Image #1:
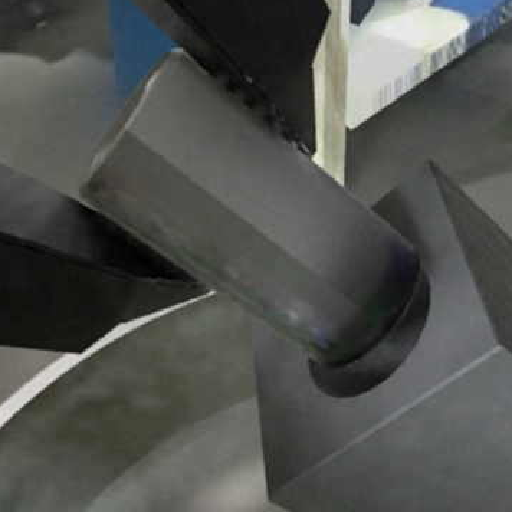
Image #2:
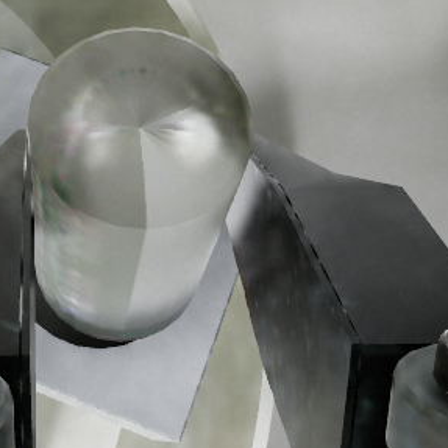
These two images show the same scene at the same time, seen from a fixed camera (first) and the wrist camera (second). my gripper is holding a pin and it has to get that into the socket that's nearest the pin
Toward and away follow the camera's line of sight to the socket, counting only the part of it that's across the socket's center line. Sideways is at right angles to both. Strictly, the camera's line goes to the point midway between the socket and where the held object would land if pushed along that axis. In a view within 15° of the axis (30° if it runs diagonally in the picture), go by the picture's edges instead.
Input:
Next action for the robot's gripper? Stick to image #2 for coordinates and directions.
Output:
Swing the pin's tail end 10° down in the image, pivoting on its leading end. Shift the pin 0.003 m left and 0.001 m up in the image. Then push it straight in.
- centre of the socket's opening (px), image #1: (365, 325)
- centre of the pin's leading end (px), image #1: (368, 308)
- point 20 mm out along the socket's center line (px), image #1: (279, 264)
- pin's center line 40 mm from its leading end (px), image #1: (164, 151)
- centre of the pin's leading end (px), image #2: (116, 262)
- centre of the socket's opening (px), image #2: (97, 258)
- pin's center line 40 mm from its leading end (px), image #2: (136, 146)
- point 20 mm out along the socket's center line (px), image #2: (103, 234)
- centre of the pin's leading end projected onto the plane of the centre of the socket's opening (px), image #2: (115, 264)
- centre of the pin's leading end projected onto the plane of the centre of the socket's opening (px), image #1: (378, 315)
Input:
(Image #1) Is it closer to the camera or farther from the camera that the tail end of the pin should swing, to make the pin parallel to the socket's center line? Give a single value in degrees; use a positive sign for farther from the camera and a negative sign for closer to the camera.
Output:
-10
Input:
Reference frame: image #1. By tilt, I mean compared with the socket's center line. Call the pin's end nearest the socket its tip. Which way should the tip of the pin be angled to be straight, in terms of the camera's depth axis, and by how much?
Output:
Away from the camera, 10°
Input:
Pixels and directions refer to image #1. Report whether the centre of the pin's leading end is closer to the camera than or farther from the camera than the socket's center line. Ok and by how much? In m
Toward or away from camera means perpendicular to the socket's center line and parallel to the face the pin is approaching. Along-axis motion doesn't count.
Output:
closer, 0.001 m
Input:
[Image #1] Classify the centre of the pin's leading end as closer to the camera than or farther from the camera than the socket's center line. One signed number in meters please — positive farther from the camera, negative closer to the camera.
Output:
-0.001
